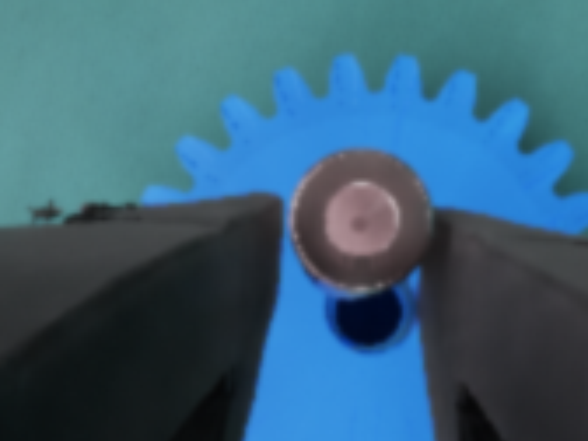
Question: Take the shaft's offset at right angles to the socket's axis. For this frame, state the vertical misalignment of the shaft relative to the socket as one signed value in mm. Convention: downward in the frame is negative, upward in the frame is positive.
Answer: +6 mm
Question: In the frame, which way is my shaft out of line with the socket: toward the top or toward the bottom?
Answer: top
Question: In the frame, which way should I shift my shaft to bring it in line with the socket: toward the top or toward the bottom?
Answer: bottom
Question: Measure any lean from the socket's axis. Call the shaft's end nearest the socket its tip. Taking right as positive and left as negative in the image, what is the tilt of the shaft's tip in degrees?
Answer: -2°
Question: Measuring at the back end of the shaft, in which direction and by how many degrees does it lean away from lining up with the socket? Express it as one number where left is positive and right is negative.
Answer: -2°
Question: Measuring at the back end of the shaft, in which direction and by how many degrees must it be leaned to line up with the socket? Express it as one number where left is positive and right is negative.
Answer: +2°
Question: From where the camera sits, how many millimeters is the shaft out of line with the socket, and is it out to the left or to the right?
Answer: 4 mm, to the left
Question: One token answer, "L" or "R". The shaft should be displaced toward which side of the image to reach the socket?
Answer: R
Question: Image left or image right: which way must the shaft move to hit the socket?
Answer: Image right
